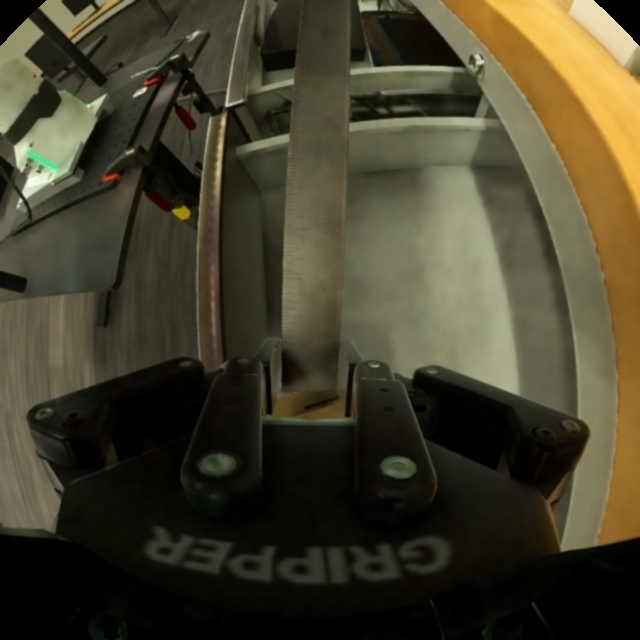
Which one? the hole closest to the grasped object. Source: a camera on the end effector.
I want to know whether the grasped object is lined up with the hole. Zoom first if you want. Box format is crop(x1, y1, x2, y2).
crop(130, 150, 450, 470)
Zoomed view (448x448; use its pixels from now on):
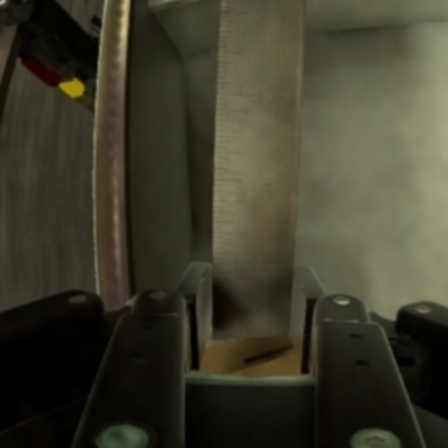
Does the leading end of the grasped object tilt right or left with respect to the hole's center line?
left
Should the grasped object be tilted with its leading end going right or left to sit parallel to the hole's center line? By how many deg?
right, 15.3 degrees
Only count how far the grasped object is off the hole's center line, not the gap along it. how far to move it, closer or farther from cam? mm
farther, 2.7 mm
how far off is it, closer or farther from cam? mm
closer, 2.7 mm
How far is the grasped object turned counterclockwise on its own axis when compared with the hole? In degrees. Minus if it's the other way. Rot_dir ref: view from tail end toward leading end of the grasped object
0.1
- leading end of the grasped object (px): [250, 337]
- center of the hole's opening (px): [282, 349]
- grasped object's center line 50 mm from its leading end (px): [256, 185]
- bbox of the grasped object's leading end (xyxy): [211, 334, 288, 340]
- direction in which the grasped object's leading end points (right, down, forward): [-0.04, 0.97, 0.22]
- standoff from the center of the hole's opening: 0.90 cm
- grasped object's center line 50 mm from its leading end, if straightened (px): [212, 190]
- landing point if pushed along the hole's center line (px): [257, 360]
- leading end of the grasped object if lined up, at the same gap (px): [277, 327]
